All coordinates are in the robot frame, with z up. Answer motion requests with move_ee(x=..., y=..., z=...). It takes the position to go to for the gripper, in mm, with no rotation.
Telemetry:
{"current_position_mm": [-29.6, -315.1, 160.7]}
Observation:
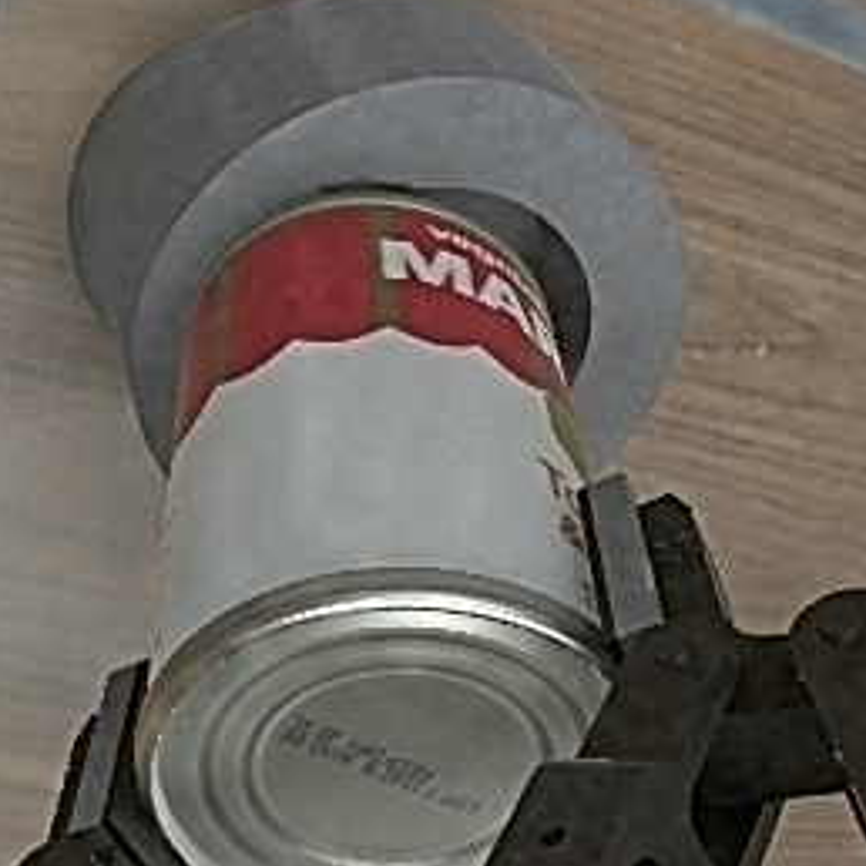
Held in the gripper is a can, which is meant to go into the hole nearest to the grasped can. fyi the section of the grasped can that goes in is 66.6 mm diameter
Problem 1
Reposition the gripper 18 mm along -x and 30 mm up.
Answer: move_ee(x=-47.6, y=-315.1, z=190.7)
